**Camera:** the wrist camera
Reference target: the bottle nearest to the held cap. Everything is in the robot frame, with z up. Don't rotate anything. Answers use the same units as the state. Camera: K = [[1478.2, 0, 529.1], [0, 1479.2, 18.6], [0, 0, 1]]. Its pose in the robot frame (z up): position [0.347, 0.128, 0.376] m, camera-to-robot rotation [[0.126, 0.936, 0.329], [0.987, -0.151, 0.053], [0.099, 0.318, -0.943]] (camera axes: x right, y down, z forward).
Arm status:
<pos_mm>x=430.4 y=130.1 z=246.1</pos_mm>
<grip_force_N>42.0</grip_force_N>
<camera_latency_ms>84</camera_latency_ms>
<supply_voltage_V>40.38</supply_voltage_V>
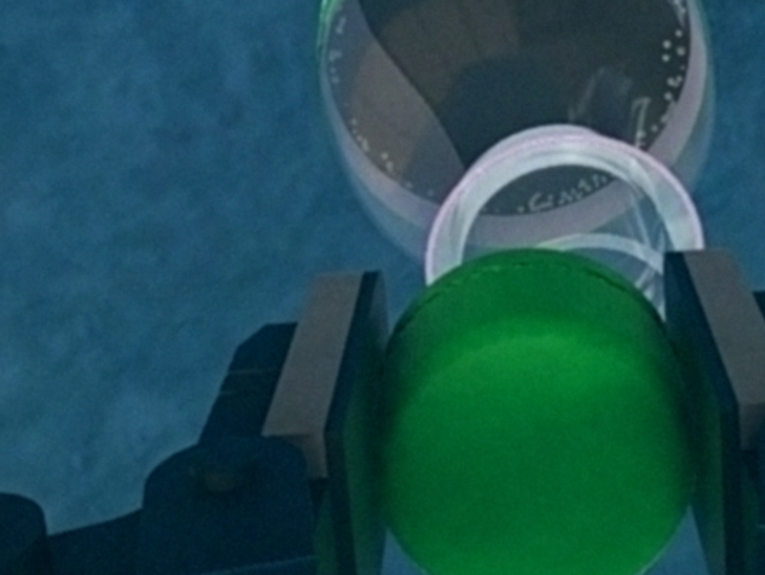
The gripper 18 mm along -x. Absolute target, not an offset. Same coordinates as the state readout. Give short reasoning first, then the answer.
Now at x=430.4 y=130.1 z=246.1
Move by x=-18.0 y=0.0 z=0.0
x: 430.4 - 18.0 = 412.4
y: 130.1 + 0.0 = 130.1
z: 246.1 + 0.0 = 246.1
Final answer: x=412.4 y=130.1 z=246.1
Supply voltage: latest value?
40.38 V
